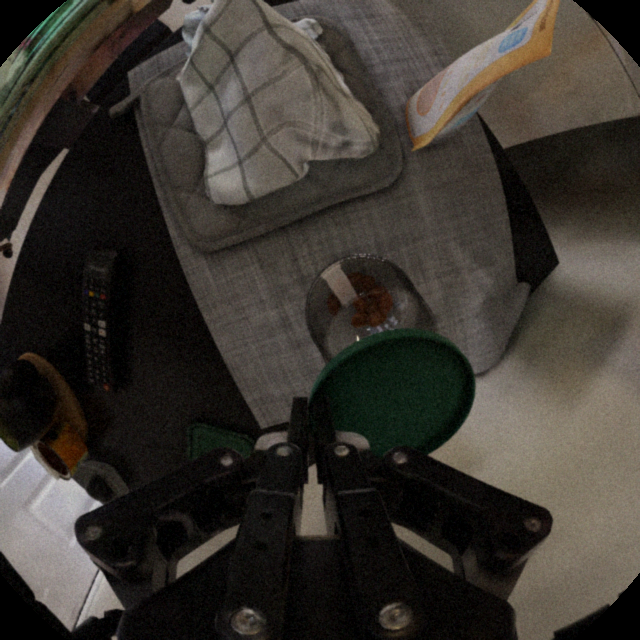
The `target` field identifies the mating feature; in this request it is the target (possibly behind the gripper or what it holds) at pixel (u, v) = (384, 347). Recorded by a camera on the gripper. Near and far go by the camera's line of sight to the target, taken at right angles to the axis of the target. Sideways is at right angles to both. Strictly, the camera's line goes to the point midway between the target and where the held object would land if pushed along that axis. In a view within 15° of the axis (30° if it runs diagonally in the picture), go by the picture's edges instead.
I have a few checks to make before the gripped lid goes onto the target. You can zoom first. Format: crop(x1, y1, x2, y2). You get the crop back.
crop(240, 220, 580, 560)
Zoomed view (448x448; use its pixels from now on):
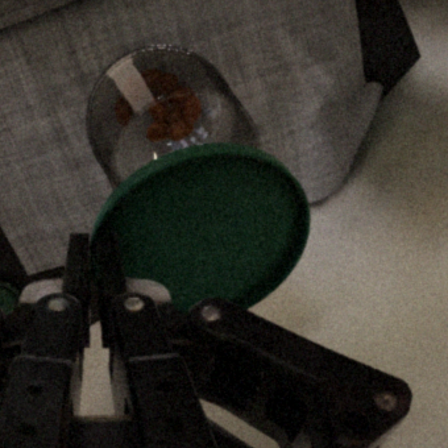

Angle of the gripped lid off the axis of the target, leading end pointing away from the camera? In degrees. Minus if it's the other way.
-4

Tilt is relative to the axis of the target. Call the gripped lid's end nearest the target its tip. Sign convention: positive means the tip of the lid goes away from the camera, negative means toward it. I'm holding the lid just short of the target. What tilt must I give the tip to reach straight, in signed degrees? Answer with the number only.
4

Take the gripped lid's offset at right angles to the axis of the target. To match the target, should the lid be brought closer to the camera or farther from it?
Closer

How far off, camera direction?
17 mm too far from the camera.

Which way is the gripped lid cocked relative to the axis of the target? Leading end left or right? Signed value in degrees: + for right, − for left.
+3

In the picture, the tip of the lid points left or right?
right

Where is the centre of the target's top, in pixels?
[190, 168]

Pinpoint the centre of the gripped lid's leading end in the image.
[202, 243]

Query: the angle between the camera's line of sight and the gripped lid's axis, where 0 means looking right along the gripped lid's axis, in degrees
44

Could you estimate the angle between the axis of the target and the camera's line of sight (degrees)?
28

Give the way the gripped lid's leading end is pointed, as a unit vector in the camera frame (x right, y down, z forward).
[-0.03, -0.39, 0.92]

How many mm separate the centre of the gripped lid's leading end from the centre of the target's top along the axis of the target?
29 mm

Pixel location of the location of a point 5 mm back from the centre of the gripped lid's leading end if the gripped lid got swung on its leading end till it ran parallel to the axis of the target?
[206, 250]

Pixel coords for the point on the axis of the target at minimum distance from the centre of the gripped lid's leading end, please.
[209, 199]

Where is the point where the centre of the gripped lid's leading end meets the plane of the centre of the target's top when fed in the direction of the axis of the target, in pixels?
[186, 207]

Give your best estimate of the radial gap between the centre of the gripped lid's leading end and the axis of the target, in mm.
19
